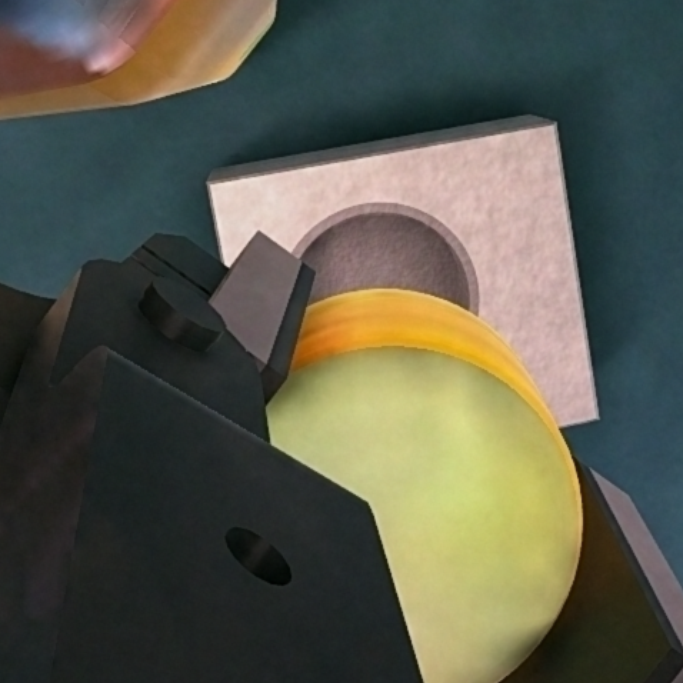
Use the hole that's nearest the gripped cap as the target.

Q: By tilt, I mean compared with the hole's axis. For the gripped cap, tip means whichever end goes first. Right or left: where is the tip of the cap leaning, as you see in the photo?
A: right
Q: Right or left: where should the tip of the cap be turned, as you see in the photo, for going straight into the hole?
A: left
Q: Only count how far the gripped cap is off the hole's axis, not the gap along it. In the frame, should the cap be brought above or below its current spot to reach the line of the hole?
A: Below
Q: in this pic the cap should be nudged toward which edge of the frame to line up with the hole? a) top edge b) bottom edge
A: b
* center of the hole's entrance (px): [379, 303]
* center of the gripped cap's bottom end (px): [381, 450]
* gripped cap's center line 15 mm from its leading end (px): [387, 511]
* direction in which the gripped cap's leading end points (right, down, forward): [-0.09, -0.08, 0.99]
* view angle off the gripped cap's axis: 19°
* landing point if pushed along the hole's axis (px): [327, 255]
